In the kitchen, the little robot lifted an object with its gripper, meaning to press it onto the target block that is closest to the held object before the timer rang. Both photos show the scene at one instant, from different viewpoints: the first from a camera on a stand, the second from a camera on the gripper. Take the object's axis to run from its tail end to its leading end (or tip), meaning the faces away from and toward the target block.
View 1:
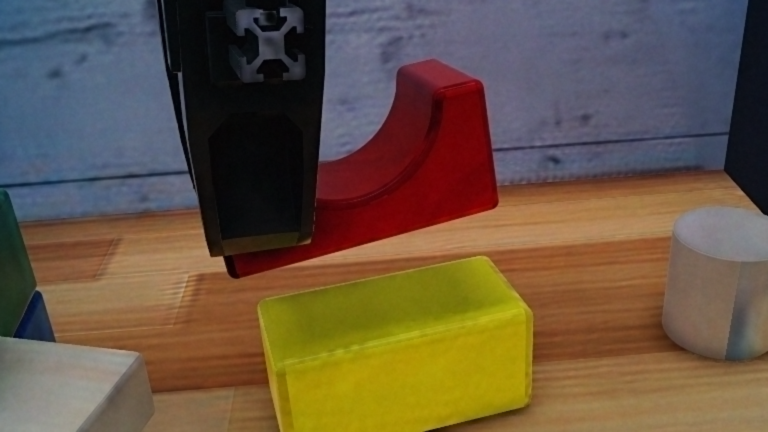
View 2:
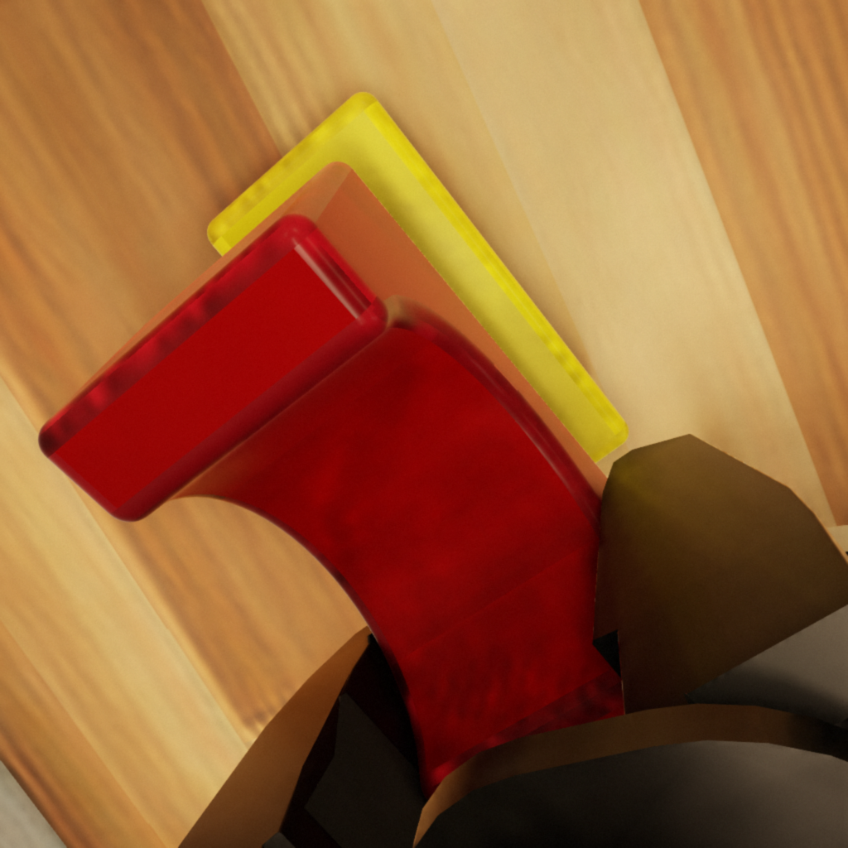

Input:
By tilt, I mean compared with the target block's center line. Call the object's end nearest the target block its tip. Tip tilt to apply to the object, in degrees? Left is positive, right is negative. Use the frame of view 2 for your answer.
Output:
+2°
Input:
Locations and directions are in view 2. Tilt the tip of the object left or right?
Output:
Left
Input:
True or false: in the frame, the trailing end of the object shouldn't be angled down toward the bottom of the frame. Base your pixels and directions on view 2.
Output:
True
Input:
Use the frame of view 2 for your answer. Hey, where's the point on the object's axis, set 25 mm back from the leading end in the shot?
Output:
[404, 566]
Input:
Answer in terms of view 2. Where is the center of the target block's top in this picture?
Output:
[424, 339]
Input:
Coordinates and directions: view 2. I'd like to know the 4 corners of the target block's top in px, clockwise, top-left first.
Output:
[198, 231], [362, 85], [635, 439], [476, 553]
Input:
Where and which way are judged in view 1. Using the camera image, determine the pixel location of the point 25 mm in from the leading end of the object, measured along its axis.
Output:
[333, 115]
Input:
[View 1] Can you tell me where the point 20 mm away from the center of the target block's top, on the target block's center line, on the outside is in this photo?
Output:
[386, 228]
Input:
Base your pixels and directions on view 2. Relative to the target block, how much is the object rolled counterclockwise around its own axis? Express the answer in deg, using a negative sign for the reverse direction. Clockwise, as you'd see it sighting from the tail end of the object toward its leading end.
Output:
0
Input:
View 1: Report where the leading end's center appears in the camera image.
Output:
[354, 221]
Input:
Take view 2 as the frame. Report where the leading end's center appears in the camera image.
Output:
[417, 442]
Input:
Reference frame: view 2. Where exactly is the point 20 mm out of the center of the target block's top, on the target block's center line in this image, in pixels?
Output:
[422, 375]
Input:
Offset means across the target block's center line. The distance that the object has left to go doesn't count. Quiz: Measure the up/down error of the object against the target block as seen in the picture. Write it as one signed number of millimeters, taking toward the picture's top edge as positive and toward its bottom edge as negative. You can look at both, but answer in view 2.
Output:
-8.0 mm
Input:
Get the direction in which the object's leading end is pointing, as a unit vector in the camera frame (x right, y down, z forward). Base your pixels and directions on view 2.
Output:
[0.04, -0.42, 0.90]
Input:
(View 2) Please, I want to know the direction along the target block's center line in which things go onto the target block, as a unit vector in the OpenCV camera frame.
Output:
[0.01, -0.30, 0.95]
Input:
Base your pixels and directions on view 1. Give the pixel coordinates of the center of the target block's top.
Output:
[391, 303]
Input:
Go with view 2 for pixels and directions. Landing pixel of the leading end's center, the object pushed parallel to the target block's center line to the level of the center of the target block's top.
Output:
[419, 395]
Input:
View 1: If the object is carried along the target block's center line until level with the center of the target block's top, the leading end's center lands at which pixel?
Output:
[361, 296]
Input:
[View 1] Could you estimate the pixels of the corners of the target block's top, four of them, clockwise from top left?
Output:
[255, 297], [487, 251], [535, 310], [273, 367]
